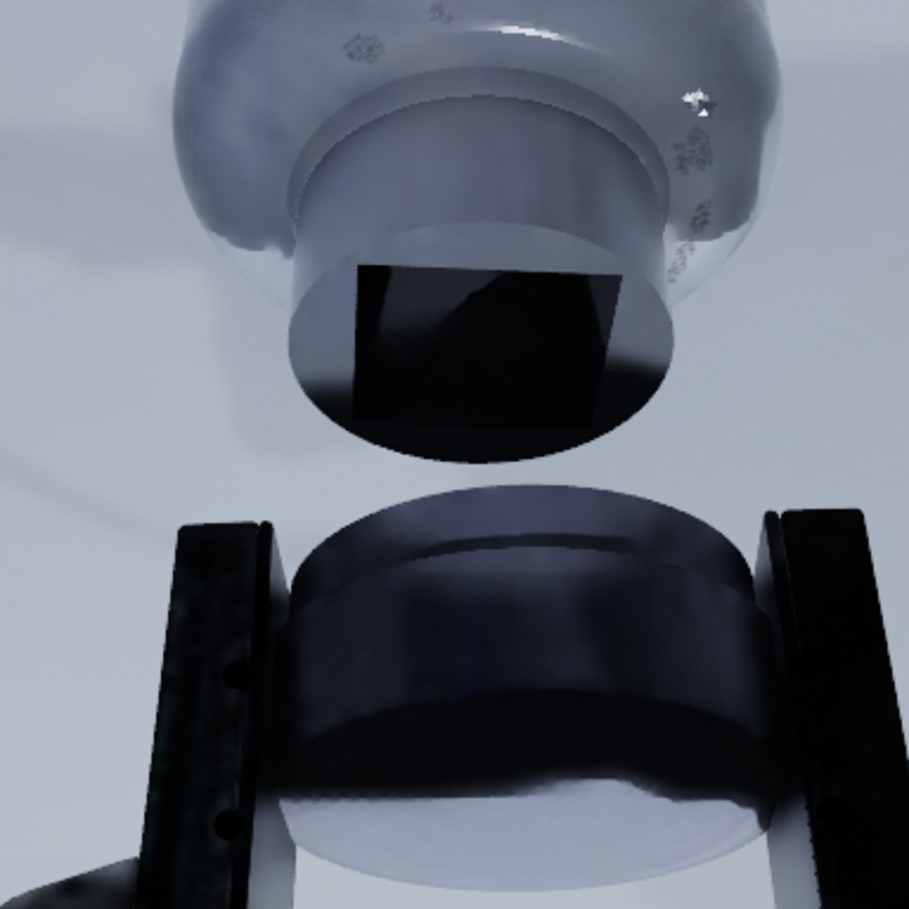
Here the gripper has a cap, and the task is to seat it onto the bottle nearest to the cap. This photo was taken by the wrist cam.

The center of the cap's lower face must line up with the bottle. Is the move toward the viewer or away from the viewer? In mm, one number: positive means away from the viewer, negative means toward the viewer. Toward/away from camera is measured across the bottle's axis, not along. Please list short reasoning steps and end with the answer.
Leading end at (520, 603), bottle at (480, 352)
Gap along the axis ≈ 20.1 mm
Pushed straight on, it lands at (515, 401)
Its miss has a component of 49.0 px away from the viewer
Scale that way ≈ 7.24 px/mm
Offset = 49.0 / 7.24 = 6.8 mm
Answer: -6.8

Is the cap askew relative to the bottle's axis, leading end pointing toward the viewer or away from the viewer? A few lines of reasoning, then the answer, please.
If it were straight, the cap would be seen about 59° from end-on
It's seen about 63° from end-on
Its tail end leans 63 - 59 = 4° away from the viewer, so its leading end points toward the viewer
Answer: toward

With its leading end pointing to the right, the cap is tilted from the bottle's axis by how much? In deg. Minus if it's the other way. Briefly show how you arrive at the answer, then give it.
Leading end at (520, 603)
10 mm back along its center line: (525, 722)
If it were straight, that would be at (524, 718)
The difference has a component of 1.0 px to the right
At about 13.22 px/mm, that's 1.0 / 13.22 = 0.1 mm
Its tail end leans asin(0.1 / 10) = 1° that way, so its leading end points to the left
Answer: -1

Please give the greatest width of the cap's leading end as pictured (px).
464

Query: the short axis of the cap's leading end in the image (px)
215

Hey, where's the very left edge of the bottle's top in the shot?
(287, 356)

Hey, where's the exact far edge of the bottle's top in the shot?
(484, 464)

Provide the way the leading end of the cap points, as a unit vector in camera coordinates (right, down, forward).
[-0.01, -0.81, 0.59]

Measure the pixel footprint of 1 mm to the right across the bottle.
12.0
